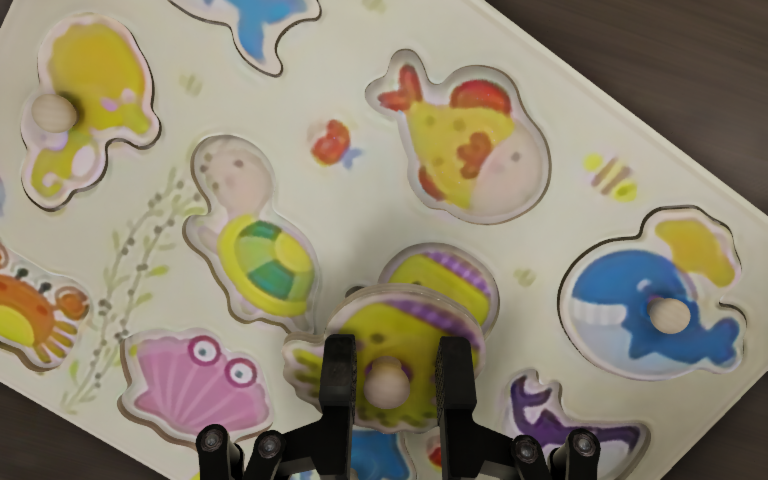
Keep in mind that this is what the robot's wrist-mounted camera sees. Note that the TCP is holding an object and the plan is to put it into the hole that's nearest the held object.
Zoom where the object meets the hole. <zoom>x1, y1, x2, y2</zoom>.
<zoom>200, 140, 540, 480</zoom>
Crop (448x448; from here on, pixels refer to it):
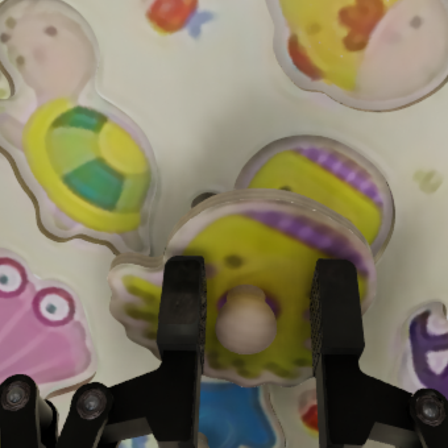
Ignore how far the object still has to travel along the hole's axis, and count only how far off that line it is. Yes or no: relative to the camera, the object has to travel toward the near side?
No
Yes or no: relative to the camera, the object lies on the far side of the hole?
No
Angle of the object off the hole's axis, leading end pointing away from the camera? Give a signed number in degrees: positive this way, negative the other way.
-18
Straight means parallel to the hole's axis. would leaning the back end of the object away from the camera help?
no
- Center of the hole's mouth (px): [294, 238]
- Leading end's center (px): [245, 295]
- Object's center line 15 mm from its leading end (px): [244, 350]
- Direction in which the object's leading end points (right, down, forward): [0.01, -0.52, 0.85]
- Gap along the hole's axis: 40.2 mm
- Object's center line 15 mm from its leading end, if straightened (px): [244, 332]
